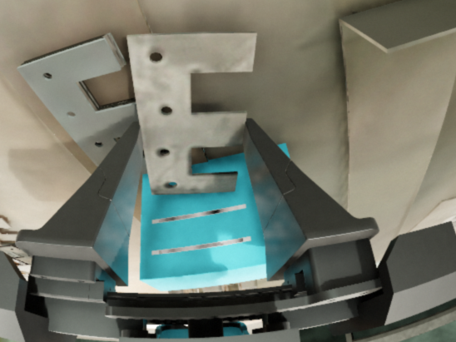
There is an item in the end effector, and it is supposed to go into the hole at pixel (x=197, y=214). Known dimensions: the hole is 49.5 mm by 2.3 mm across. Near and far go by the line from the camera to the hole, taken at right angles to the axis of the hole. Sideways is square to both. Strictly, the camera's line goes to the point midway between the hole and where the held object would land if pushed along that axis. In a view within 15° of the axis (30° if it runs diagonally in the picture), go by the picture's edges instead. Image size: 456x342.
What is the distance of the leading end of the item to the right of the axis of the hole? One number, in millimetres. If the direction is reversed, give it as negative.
5.0
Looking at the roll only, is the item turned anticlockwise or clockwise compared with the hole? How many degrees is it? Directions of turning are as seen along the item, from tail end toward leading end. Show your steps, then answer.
Across its leading end, its midline runs from (151,194) to (234,190)
Matched to the hole, that would run from (151,193) to (234,190)
So it's rolled about 0°
=> 0°
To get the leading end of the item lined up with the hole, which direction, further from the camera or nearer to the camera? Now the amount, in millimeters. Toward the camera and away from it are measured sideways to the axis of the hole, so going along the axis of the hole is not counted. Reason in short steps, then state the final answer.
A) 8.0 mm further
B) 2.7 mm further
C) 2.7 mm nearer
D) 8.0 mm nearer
Leading end at (193,192), hole at (197,214)
Gap along the axis ≈ 11.2 mm
Pushed straight in, it lands at (198,200)
Its miss has a component of 11.5 px further from the camera
Scale that way ≈ 1.44 px/mm
Offset = 11.5 / 1.44 = 8.0 mm
=> D
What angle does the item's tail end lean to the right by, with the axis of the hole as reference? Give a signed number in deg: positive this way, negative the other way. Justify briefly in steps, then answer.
Leading end at (193,192)
50 mm back along its center line: (193,132)
If it were straight, that would be at (164,144)
The difference has a component of 30.7 px to the right
At about 2.14 px/mm, that's 30.7 / 2.14 = 14.3 mm
Its tail end leans asin(14.3 / 50) = 17° that way, so its leading end points to the left
=> 17
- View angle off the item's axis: 34°
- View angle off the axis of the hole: 28°
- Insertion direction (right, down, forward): [0.28, 0.65, 0.70]
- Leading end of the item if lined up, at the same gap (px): (192,207)
